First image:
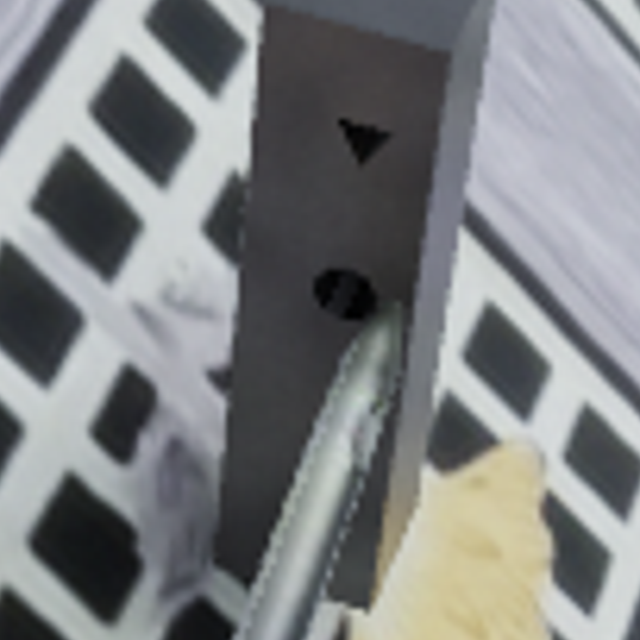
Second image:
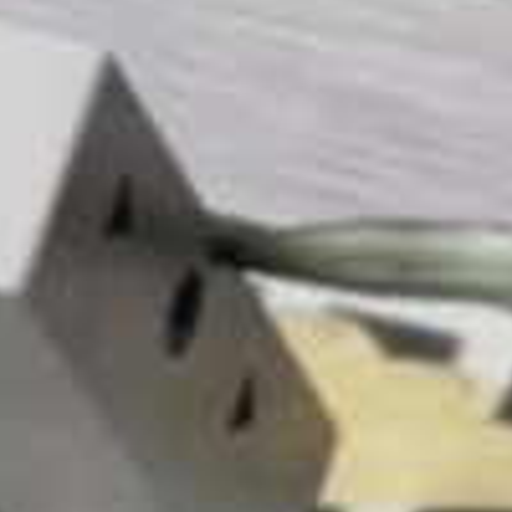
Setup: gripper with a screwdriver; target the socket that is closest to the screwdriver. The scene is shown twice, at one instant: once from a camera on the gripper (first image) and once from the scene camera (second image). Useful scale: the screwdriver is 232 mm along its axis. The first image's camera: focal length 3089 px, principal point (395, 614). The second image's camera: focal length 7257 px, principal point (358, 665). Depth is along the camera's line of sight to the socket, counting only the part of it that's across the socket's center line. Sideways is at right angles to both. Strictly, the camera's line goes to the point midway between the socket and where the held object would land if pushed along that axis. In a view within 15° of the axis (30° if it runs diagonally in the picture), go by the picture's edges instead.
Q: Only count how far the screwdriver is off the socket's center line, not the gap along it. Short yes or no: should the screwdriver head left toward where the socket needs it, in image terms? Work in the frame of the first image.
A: Yes
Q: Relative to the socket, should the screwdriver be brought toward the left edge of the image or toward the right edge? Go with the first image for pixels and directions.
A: It should be brought toward the left edge.
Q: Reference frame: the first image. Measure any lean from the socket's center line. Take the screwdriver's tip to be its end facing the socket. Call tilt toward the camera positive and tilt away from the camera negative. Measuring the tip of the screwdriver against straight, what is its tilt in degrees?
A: -15.2°
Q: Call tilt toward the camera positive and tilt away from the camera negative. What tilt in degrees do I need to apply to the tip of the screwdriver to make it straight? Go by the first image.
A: +15.2°
